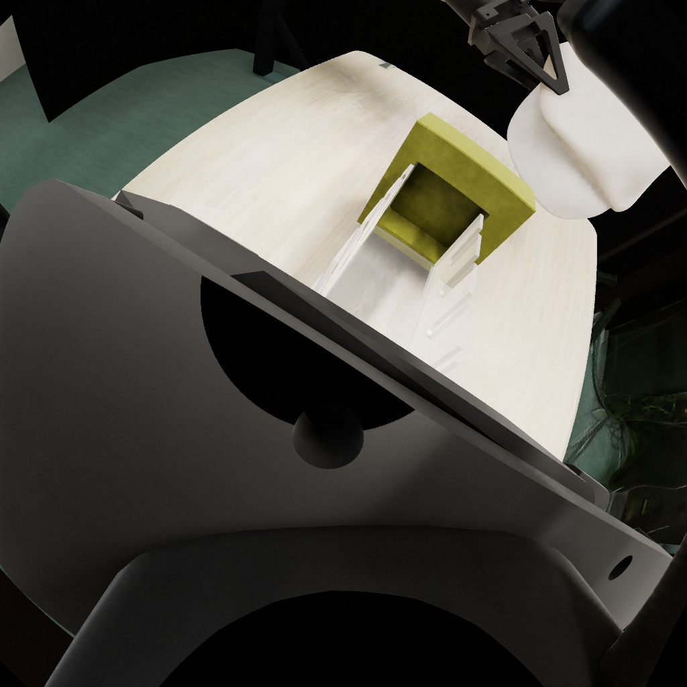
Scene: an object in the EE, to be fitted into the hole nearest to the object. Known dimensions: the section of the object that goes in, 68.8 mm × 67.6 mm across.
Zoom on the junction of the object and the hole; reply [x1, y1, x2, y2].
[250, 120, 510, 380]
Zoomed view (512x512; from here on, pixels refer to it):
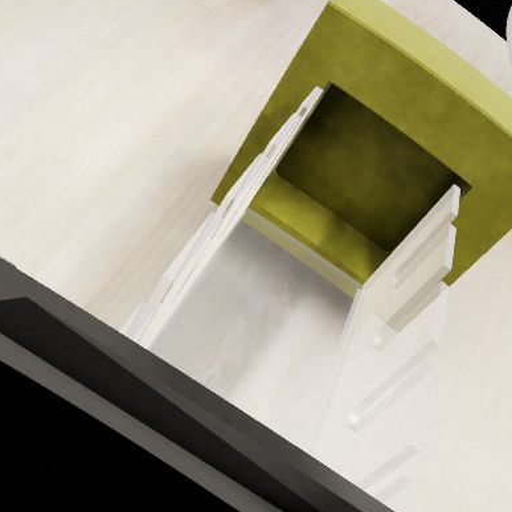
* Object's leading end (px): (344, 195)
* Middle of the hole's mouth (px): (355, 191)
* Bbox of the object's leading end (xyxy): [239, 85, 460, 292]
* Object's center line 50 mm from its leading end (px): (316, 254)
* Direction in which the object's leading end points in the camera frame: [0.39, -0.71, 0.59]
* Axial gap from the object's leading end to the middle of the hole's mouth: 0.6 cm
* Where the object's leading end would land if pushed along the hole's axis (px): (347, 189)
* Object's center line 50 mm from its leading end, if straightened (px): (309, 258)
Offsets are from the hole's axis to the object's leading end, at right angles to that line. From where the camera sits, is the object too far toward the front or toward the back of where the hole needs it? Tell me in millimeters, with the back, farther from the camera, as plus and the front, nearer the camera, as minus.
+1 mm
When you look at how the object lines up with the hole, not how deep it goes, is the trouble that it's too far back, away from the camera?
Yes
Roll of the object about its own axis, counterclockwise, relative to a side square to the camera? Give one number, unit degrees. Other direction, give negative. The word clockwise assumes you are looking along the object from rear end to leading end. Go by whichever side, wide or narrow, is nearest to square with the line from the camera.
-11
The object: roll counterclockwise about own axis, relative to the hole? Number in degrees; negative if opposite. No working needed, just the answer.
0
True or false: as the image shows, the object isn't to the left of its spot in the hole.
False
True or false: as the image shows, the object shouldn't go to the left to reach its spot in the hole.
True
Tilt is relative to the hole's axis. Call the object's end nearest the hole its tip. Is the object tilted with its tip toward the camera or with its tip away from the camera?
It's tilted 4° with its tip away from the camera.
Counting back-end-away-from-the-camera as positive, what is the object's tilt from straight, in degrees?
-4 degrees
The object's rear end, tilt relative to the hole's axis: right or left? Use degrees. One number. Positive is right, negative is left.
2
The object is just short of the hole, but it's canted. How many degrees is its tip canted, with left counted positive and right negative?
+2°
